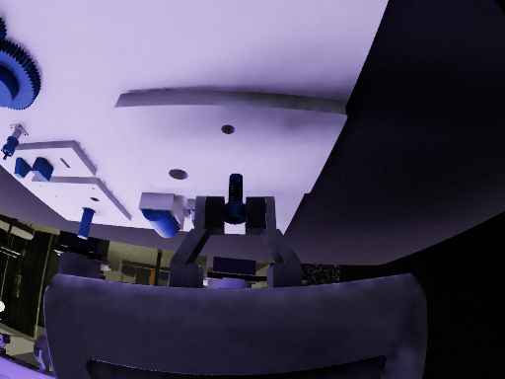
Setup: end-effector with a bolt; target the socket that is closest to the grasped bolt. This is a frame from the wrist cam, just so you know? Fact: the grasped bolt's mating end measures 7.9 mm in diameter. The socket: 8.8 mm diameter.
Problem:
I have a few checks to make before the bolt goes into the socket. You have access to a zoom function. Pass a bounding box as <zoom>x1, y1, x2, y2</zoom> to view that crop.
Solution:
<zoom>170, 120, 310, 260</zoom>
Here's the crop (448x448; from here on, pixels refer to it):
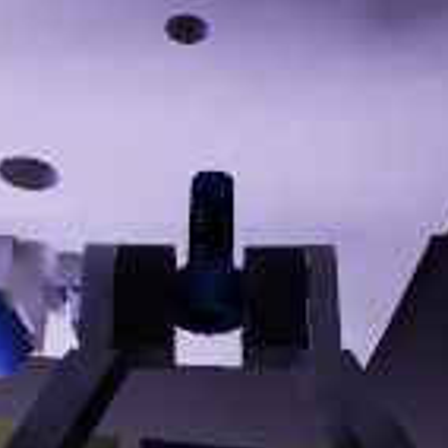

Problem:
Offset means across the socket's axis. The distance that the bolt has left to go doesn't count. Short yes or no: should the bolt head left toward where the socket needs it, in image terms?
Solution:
Yes

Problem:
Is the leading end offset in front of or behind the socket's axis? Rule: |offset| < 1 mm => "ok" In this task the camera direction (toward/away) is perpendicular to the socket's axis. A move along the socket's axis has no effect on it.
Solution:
Behind

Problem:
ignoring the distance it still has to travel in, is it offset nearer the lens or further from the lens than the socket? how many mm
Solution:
further from the lens, 2 mm

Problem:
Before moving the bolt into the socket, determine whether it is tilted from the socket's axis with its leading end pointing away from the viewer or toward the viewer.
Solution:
Away

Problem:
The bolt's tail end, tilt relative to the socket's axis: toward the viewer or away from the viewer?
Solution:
Toward

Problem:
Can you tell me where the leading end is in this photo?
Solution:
(212, 181)

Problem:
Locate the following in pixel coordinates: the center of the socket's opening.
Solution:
(187, 29)

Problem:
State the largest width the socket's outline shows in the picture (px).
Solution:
44 px

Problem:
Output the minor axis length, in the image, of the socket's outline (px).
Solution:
29 px

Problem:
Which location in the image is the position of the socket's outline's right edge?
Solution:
(209, 31)

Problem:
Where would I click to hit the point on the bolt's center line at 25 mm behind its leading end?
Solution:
(209, 303)

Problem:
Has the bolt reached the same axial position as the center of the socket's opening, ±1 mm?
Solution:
No

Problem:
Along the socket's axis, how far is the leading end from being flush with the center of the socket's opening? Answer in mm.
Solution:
34 mm

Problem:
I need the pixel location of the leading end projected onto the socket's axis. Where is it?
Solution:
(174, 172)

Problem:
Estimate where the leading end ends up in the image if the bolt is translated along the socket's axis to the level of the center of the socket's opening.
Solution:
(221, 38)
